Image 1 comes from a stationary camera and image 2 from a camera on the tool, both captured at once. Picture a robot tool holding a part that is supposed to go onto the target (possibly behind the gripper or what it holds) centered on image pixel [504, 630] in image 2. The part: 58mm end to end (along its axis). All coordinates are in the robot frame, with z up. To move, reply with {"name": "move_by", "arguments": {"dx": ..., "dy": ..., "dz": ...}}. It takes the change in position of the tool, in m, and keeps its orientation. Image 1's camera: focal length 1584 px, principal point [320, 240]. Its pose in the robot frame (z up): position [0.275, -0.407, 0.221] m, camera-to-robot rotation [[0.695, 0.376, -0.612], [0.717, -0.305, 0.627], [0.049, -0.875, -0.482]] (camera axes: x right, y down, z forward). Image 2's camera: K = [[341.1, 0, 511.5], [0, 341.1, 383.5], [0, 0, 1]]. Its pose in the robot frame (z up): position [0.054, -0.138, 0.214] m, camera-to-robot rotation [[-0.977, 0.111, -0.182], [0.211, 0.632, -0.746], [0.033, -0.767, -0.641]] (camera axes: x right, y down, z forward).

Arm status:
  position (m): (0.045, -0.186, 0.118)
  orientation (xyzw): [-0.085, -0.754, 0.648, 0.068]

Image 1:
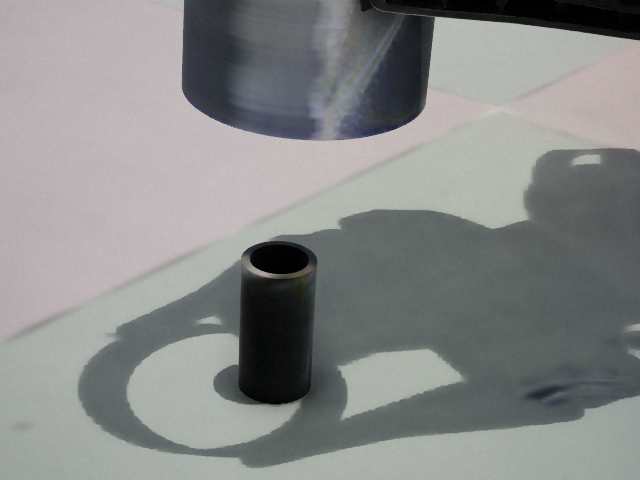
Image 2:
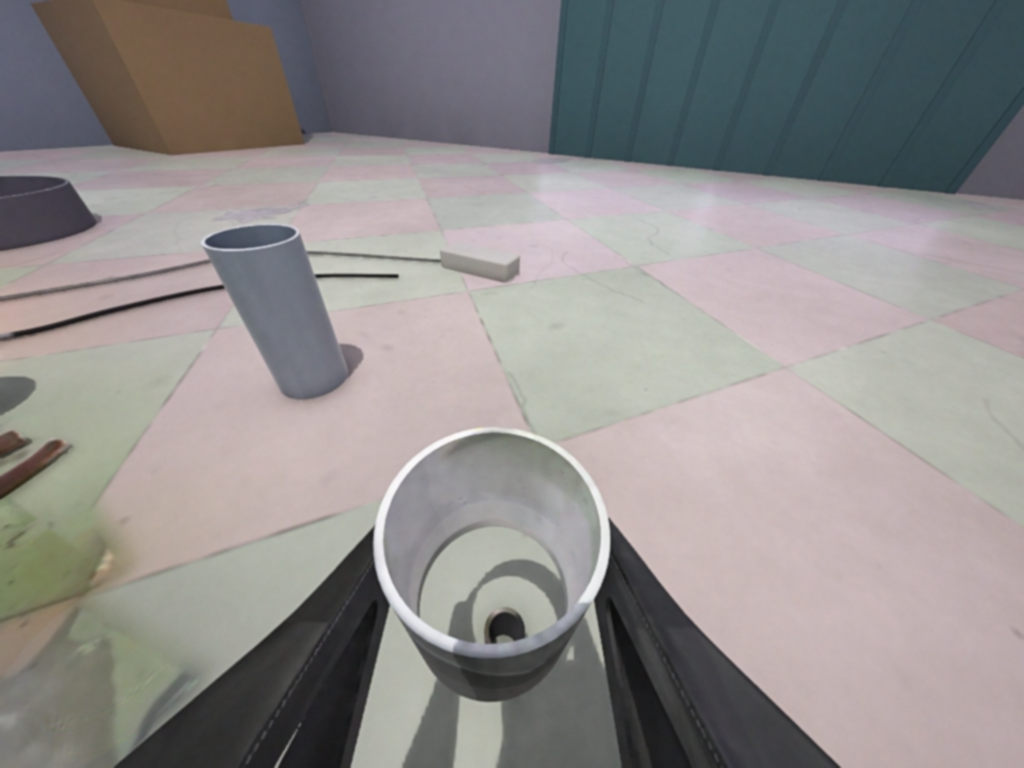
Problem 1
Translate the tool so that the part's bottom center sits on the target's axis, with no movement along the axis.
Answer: {"name": "move_by", "arguments": {"dx": -0.005, "dy": -0.001, "dz": 0.000}}

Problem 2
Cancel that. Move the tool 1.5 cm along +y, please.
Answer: {"name": "move_by", "arguments": {"dx": 0.000, "dy": 0.015, "dz": 0.000}}
